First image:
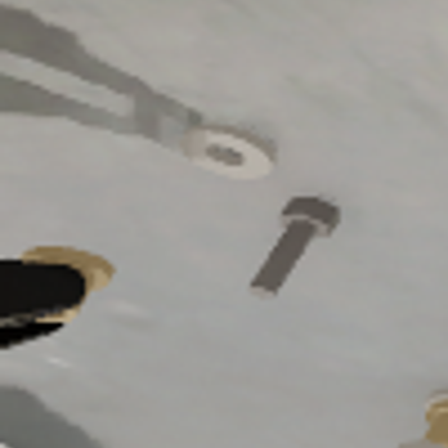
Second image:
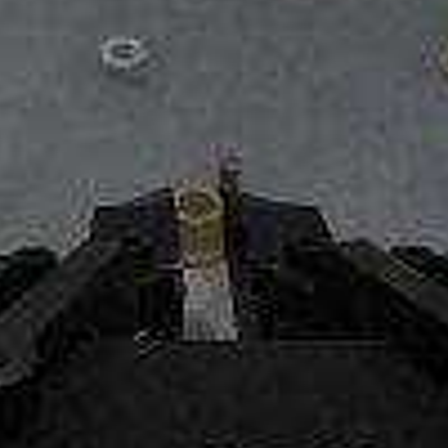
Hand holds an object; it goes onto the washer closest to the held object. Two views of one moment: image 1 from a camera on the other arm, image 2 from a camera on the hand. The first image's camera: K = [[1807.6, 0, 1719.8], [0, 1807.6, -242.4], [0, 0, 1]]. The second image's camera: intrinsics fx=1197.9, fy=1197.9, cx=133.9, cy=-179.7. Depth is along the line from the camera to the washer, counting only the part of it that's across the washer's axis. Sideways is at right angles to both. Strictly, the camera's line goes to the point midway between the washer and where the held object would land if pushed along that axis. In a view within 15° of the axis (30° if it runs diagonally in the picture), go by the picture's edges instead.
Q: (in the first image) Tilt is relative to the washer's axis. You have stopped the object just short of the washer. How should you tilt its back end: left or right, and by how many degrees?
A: Left, 7°
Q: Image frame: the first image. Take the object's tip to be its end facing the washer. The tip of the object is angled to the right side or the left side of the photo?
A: It is angled to the left side.
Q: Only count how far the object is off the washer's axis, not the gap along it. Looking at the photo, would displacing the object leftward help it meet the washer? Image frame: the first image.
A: No
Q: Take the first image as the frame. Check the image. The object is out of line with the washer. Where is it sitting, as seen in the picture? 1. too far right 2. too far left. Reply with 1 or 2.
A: 2
